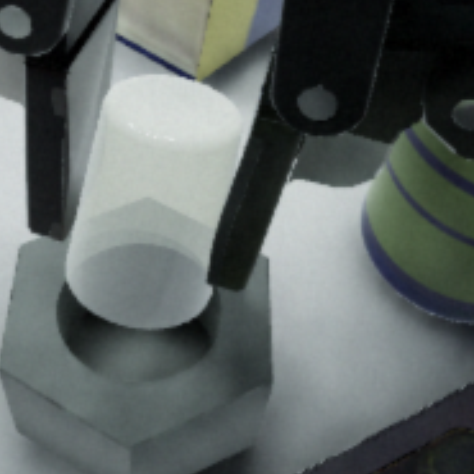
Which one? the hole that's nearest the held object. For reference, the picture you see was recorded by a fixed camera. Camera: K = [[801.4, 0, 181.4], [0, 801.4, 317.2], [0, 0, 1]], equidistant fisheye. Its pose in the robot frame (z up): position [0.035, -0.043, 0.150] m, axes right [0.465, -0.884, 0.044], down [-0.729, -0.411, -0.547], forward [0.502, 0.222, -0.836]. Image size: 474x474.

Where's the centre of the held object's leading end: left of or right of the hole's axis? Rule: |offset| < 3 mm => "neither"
neither
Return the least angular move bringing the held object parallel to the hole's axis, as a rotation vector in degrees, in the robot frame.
[-2, -15, 0]
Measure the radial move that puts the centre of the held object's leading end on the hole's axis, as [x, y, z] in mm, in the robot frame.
[-2.6, -1.4, 0.0]
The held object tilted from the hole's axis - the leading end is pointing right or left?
left
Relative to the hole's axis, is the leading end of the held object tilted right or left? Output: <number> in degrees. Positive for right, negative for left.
-9
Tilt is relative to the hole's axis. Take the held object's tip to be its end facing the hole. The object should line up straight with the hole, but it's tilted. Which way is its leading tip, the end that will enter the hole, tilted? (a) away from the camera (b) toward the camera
b
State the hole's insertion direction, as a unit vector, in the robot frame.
[0.00, 0.00, -1.00]
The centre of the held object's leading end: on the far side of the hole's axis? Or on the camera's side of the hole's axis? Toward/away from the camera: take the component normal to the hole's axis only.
far side
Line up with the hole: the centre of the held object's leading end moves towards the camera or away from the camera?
towards
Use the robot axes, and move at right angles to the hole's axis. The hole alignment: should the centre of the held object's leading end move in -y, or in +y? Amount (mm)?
-y, 1.4 mm
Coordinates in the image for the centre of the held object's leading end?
(139, 276)
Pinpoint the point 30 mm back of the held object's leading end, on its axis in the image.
(169, 135)
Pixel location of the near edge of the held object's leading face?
(141, 329)
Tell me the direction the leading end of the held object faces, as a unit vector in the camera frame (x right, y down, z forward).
[-0.19, 0.70, 0.69]
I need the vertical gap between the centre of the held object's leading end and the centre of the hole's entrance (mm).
6.2 mm
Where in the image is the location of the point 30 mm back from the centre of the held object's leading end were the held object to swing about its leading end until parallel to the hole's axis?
(139, 159)
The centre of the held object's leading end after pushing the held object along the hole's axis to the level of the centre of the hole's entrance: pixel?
(139, 295)
